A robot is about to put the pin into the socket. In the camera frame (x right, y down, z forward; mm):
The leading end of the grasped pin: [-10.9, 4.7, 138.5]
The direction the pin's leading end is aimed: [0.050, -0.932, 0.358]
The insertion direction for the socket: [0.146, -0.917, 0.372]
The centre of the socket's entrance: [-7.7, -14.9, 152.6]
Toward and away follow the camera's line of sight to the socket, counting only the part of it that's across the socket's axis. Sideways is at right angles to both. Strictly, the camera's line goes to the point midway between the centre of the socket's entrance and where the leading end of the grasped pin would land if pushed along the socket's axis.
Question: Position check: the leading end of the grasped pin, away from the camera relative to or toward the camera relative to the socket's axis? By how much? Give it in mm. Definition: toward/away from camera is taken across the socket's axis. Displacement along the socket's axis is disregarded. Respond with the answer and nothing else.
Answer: toward, 5.7 mm
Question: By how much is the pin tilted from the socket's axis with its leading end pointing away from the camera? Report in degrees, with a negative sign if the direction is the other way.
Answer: 0
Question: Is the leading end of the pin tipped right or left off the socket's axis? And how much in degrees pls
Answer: left, 6 degrees
